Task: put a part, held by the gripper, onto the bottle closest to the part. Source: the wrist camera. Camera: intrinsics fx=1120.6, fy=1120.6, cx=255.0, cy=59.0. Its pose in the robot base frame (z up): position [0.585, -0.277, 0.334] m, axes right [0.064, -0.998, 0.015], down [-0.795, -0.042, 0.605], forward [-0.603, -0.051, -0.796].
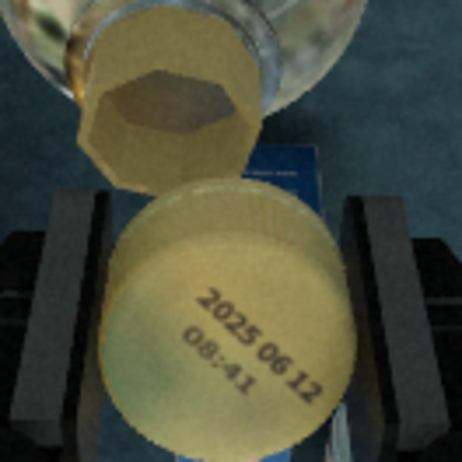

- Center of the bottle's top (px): (168, 134)
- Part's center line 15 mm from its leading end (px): (227, 348)
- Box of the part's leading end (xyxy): [106, 176, 344, 392]
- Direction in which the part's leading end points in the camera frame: [-0.04, -0.28, 0.96]
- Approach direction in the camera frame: [-0.02, -0.60, 0.80]
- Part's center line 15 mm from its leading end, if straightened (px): (225, 384)
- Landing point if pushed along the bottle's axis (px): (226, 184)
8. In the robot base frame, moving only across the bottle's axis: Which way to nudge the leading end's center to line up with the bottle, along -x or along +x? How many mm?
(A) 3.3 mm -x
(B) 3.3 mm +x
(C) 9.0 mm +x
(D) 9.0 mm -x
C
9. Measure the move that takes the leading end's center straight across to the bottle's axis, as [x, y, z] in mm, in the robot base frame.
[9.0, 8.4, 0.0]
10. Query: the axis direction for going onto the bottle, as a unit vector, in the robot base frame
[0.00, 0.00, -1.00]
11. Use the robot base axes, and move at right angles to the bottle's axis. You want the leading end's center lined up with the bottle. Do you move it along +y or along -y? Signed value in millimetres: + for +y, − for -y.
8.4
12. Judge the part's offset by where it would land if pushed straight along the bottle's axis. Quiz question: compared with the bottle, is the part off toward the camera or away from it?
Away from it
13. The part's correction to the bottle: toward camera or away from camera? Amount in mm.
Toward camera, 9.1 mm.
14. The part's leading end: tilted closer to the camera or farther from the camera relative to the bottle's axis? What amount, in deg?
Farther, 21°
